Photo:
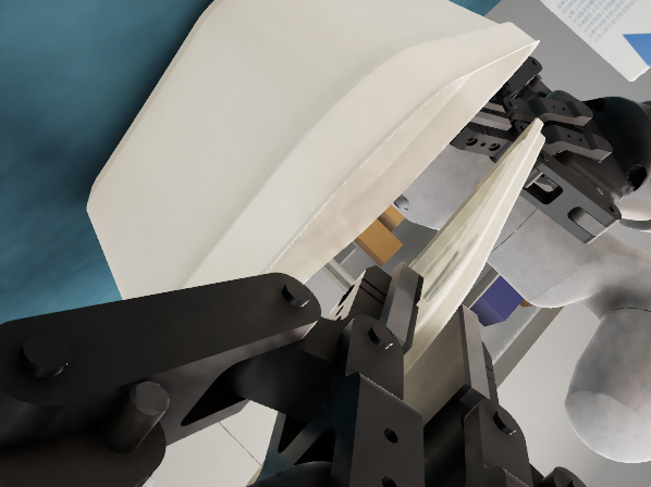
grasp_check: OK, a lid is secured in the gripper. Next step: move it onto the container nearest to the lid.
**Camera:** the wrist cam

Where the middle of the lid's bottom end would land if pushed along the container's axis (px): [349, 227]
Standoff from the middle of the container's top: 30.4 mm
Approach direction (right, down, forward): [-0.71, -0.70, 0.06]
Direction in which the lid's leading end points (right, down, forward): [-0.77, -0.63, 0.05]
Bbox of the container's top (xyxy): [123, 33, 550, 435]
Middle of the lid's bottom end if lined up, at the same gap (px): [446, 243]
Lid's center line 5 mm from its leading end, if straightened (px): [416, 293]
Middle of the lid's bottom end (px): [406, 283]

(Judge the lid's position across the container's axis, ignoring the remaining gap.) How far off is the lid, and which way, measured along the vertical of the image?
20.9 mm toward the bottom

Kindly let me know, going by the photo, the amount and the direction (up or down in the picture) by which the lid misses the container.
Down, 20.9 mm

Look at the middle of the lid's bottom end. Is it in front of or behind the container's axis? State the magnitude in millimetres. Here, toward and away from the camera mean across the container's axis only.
Hard to tell from this view: somewhere between 2.0 mm behind and 22.0 mm behind. A closer look or another angle would help.
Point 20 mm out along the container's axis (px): [426, 223]

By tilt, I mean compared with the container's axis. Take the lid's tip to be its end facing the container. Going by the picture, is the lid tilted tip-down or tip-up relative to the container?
tip-down

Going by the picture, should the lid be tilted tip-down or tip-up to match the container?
tip-up
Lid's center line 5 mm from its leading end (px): [417, 292]
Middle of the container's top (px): [387, 186]
